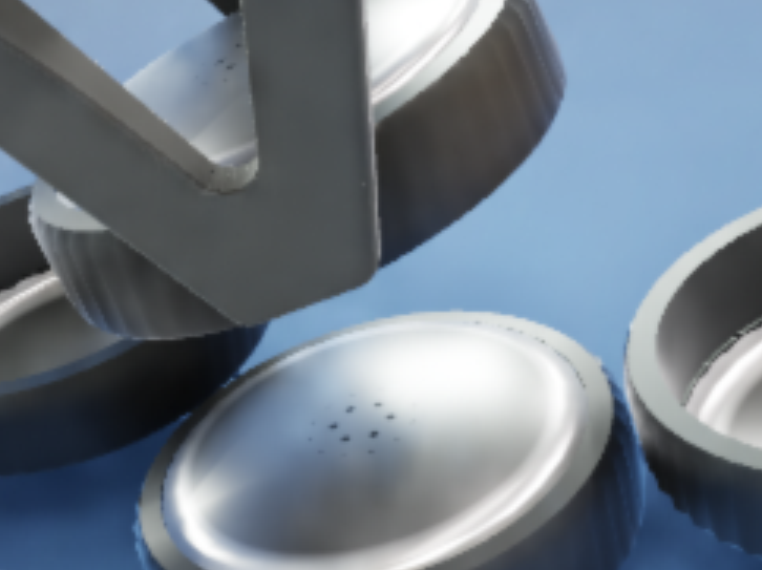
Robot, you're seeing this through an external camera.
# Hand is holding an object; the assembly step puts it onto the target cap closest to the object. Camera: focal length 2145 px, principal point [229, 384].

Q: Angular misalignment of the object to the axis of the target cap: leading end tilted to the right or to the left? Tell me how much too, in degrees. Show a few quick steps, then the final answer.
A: Leading end at [315, 183]
10 mm back along its center line: [275, 103]
If it were straight, that would be at [289, 100]
The difference has a component of 14.4 px to the left
At about 9.66 px/mm, that's 14.4 / 9.66 = 1.5 mm
Its rear end leans asin(1.5 / 10) = 9° that way, so its leading end points to the right
Final answer: right, 9°
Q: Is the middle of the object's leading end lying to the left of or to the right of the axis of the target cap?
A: right
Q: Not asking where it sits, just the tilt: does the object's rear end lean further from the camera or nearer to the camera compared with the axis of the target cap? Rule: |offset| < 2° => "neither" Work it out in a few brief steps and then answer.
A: Leading end at [315, 183]
10 mm back along its center line: [275, 103]
If it were straight, that would be at [289, 100]
The difference has a component of 3.7 px further from the camera
At about 3.97 px/mm, that's 3.7 / 3.97 = 0.9 mm
Its rear end leans asin(0.9 / 10) = 5° that way, so its leading end points nearer to the camera
Final answer: further
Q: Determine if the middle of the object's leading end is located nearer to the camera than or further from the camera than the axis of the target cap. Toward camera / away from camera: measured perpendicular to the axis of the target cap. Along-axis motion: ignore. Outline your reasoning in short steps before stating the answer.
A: Leading end at [315, 183], target cap at [361, 421]
Gap along the axis ≈ 27.7 mm
Pushed straight on, it lands at [382, 394]
Its miss has a component of 19.2 px further from the camera
Scale that way ≈ 4.82 px/mm
Offset = 19.2 / 4.82 = 4.0 mm
Final answer: further
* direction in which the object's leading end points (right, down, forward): [0.44, 0.80, 0.41]
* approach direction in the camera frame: [0.29, 0.81, 0.51]
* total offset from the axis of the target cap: 5.1 mm
